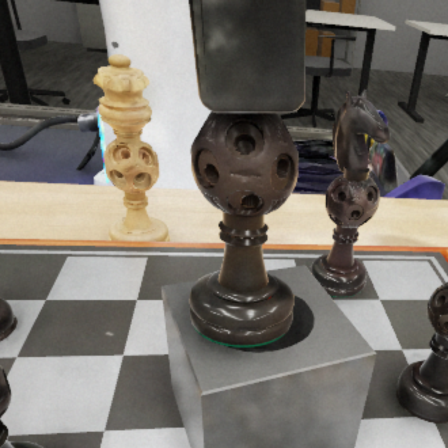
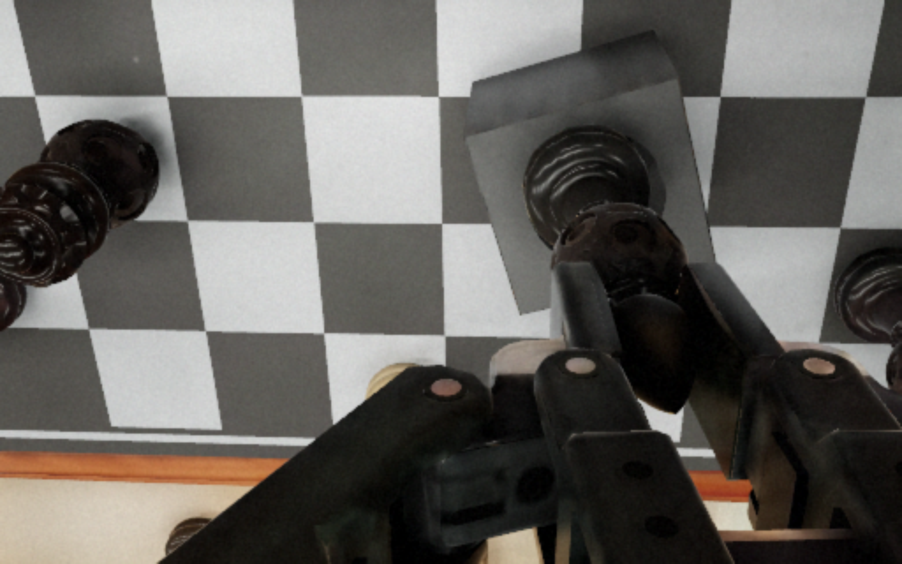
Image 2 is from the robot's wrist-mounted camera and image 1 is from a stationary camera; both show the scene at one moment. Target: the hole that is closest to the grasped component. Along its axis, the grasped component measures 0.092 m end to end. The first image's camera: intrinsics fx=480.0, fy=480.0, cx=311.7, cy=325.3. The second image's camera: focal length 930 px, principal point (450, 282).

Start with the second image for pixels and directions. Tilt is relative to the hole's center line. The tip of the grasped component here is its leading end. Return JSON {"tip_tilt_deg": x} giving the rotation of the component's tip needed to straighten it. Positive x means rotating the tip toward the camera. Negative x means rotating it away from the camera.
{"tip_tilt_deg": -3}
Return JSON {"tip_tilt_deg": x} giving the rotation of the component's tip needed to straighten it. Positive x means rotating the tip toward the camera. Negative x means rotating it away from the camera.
{"tip_tilt_deg": -3}
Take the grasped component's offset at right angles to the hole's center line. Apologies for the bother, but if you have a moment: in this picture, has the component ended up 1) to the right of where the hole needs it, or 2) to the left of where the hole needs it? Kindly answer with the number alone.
2
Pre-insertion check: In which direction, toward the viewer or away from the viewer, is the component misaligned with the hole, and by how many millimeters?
Toward the viewer, 6 mm
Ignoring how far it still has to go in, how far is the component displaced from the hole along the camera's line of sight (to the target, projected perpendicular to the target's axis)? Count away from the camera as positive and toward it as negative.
-6 mm
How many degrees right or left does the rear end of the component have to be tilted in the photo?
5° left.
